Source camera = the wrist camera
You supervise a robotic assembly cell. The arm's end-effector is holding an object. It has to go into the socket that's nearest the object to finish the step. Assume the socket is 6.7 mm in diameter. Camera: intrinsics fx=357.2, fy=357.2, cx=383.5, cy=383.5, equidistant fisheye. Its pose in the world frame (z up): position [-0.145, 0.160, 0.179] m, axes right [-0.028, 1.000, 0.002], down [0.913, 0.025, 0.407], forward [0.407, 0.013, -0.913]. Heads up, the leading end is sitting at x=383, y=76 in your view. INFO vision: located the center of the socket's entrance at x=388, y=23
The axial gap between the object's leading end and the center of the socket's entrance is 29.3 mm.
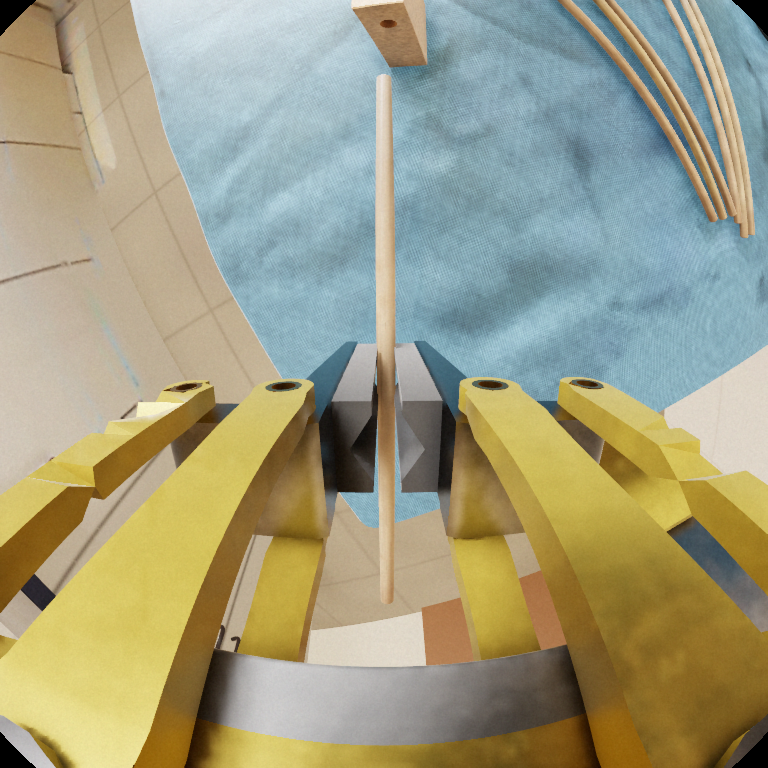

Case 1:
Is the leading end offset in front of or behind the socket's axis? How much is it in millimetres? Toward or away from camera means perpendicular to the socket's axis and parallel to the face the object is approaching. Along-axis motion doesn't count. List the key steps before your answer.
Leading end at x=383, y=76, socket at x=388, y=23
Gap along the axis ≈ 29.3 mm
Pushed straight in, it lands at x=383, y=16
Its miss has a component of 7.8 px toward the viewer
Scale that way ≈ 1.27 px/mm
Offset = 7.8 / 1.27 = 6.1 mm
=> 6.1 mm in front
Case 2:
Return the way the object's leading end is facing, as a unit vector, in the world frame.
[-0.99, -0.04, -0.11]
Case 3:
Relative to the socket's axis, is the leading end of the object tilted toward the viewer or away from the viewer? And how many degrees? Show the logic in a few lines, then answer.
If it were straight, the object would be seen about 65° from end-on
It's seen about 59° from end-on
Its tail end leans 65 - 59 = 6° toward the viewer, so its leading end points away from the viewer
=> 6 degrees away
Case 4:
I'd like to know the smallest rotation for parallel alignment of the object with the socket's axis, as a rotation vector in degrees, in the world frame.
[0, 6, 0]
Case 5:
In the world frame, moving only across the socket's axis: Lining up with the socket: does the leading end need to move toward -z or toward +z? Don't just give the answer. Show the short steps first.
Move to the right ≈ 1.7 mm, along [-0.03, 1.00, 0.01]
Move away from the viewer ≈ 6.1 mm, along [0.00, 0.01, -1.00]
z: 1.7 × 0.01 + 6.1 × -1.0 = -6.1 mm
=> -z
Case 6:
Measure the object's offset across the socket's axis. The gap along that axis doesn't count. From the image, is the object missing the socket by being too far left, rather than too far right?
Yes
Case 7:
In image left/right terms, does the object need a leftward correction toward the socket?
No
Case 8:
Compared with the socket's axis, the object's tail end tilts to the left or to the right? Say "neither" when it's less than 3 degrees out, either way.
neither
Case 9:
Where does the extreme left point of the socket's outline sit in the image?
x=379, y=23
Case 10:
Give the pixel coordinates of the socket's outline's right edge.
x=397, y=23
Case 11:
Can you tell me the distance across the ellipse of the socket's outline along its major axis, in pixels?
17
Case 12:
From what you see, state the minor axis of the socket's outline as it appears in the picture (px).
8
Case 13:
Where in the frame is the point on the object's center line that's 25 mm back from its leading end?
x=384, y=135
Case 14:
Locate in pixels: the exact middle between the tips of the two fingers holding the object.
x=386, y=371
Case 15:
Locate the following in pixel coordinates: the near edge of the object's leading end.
x=383, y=73
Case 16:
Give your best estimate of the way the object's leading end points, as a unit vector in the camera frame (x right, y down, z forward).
[-0.01, -0.95, -0.31]
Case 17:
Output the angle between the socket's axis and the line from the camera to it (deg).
56
